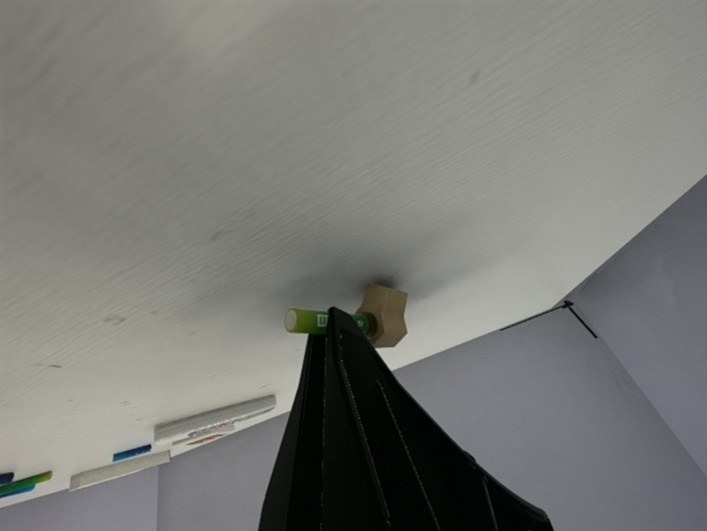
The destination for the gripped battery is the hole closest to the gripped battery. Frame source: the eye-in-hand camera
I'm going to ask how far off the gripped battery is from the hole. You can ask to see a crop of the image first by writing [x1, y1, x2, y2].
[310, 280, 410, 380]
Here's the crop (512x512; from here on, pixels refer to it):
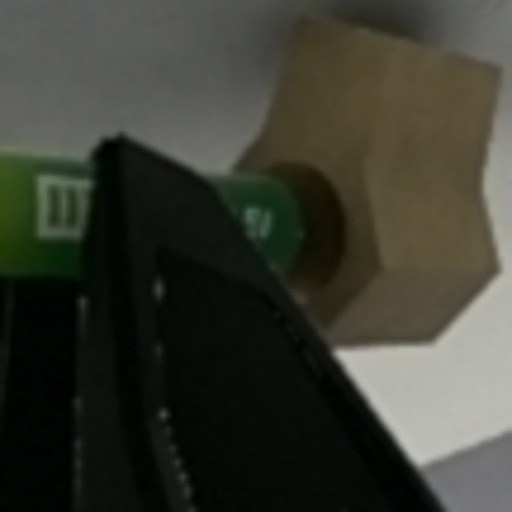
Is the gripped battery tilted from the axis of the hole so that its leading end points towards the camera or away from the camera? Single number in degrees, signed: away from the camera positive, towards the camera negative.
-5
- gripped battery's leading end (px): [272, 229]
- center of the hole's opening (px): [288, 231]
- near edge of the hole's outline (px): [347, 234]
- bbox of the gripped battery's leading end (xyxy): [237, 180, 310, 279]
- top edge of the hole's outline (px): [292, 160]
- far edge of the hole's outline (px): [233, 228]
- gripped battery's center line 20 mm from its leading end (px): [127, 219]
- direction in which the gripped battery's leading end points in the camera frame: [0.68, 0.20, 0.70]
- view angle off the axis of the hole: 36°
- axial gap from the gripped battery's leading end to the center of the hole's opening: 0.003 m
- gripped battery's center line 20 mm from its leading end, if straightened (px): [140, 221]
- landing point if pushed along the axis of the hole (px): [292, 230]
